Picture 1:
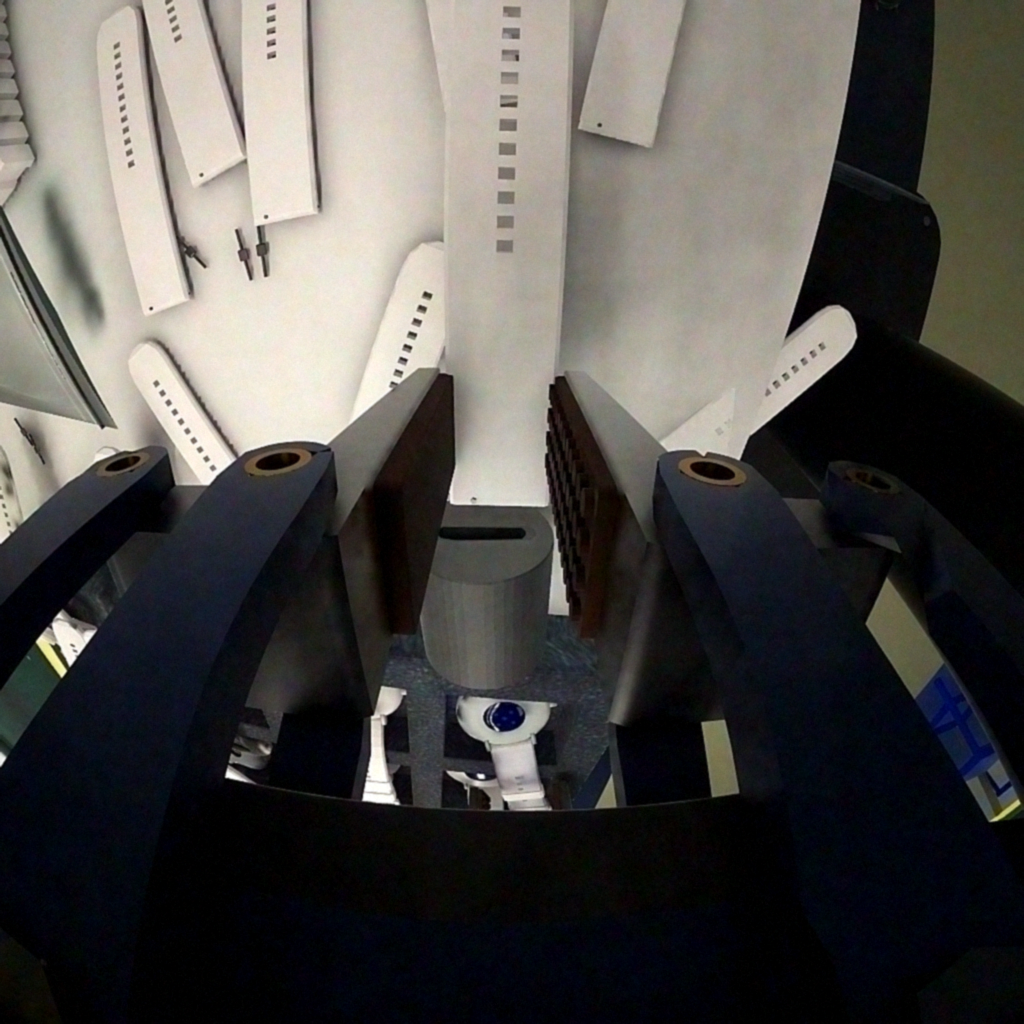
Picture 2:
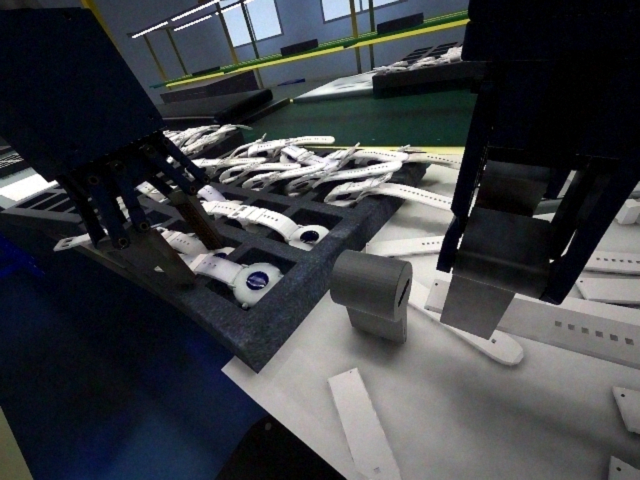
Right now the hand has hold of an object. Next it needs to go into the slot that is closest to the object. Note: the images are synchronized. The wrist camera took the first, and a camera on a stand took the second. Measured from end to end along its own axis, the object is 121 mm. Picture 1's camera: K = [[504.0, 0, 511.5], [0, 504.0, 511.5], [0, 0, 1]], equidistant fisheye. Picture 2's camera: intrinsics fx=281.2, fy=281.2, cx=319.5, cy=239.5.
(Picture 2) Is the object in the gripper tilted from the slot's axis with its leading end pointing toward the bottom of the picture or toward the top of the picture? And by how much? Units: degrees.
1 degree up
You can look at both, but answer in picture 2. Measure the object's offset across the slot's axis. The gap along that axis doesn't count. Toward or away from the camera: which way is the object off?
Toward the camera
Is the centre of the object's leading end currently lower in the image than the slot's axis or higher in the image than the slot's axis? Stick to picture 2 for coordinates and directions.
Higher
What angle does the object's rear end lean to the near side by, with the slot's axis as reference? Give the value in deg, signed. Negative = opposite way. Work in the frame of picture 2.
1
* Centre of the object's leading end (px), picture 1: [499, 503]
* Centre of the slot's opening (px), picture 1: [481, 533]
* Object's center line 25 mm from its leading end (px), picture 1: [501, 398]
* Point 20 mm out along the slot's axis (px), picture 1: [479, 465]
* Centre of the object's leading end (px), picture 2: [429, 293]
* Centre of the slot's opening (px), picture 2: [404, 291]
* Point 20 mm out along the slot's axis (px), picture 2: [438, 300]
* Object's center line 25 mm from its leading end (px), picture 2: [481, 306]
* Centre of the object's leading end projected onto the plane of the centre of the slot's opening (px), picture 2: [400, 286]
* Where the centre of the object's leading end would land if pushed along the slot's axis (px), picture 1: [499, 558]
